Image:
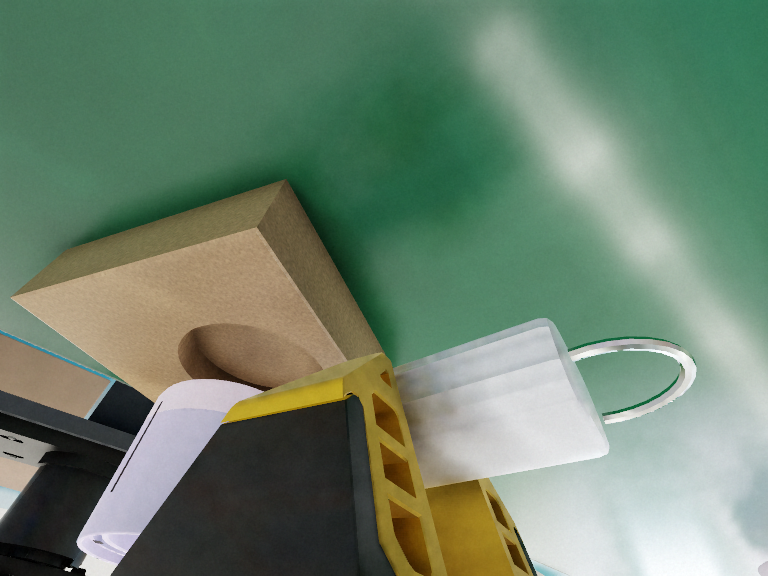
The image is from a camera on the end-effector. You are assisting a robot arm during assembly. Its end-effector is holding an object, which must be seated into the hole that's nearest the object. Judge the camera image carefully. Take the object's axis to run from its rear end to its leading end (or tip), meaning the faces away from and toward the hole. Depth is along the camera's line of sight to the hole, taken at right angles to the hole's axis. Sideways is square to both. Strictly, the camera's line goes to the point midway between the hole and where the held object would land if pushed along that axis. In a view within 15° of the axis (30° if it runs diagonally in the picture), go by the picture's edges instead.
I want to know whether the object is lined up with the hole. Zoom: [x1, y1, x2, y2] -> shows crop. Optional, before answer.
[60, 190, 370, 500]
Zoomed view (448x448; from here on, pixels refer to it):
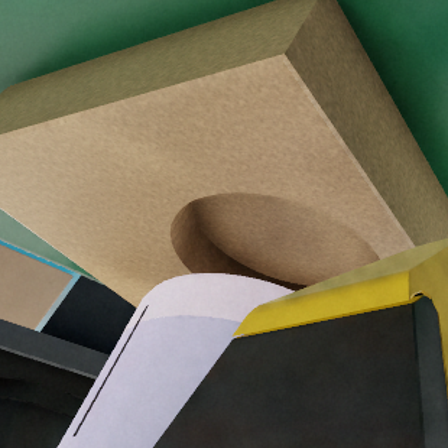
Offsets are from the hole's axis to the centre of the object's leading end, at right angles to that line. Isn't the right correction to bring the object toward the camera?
Yes
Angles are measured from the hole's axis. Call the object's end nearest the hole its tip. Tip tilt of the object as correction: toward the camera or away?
As correction, the tip should be tilted 2° toward the camera.
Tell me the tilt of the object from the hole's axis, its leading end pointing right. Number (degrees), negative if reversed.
-1
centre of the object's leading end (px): [250, 329]
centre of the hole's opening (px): [279, 264]
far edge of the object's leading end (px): [234, 369]
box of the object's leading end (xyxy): [145, 270, 351, 375]
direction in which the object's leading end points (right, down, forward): [0.06, -0.67, 0.74]
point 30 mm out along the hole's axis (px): [242, 353]
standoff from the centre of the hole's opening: 17.9 mm
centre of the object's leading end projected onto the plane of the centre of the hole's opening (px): [271, 280]
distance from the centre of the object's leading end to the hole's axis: 11.2 mm
